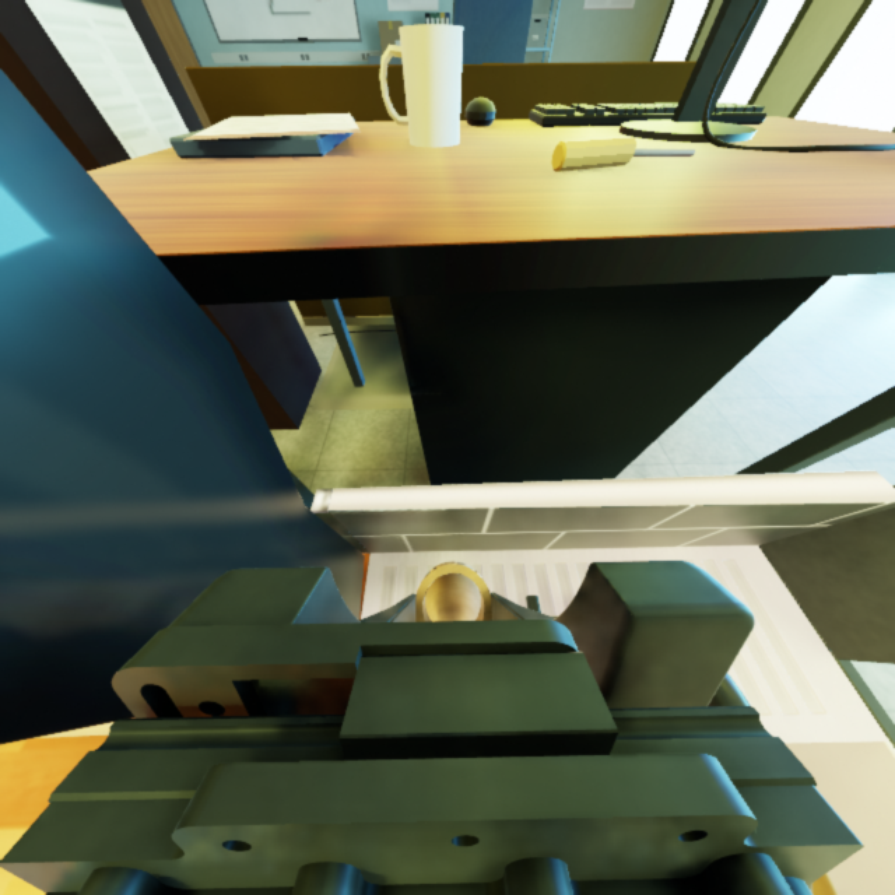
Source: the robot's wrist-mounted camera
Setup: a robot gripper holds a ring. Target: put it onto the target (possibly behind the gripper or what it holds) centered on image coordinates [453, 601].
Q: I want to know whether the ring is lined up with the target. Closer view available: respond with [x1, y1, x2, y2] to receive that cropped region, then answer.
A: [360, 540, 500, 680]
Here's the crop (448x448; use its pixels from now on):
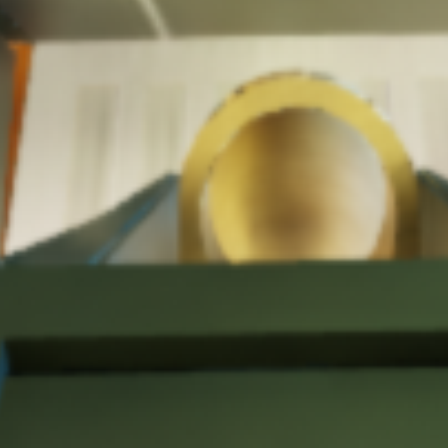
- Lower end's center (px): (297, 192)
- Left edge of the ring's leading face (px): (184, 193)
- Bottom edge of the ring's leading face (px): (298, 328)
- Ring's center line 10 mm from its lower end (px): (298, 206)
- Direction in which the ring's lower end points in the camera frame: [0.01, 0.32, 0.95]

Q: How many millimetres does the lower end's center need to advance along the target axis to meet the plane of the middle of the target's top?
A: Hard to tell when looking along the axis: about 11 to 31 mm. A look from the side would help.
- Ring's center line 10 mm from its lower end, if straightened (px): (297, 187)
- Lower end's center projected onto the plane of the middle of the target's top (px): (296, 200)

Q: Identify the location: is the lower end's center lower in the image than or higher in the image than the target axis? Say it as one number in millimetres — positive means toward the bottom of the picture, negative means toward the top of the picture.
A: 0

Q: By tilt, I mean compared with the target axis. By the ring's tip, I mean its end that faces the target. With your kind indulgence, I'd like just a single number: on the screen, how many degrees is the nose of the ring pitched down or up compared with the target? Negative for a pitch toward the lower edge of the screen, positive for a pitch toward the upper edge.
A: +16°
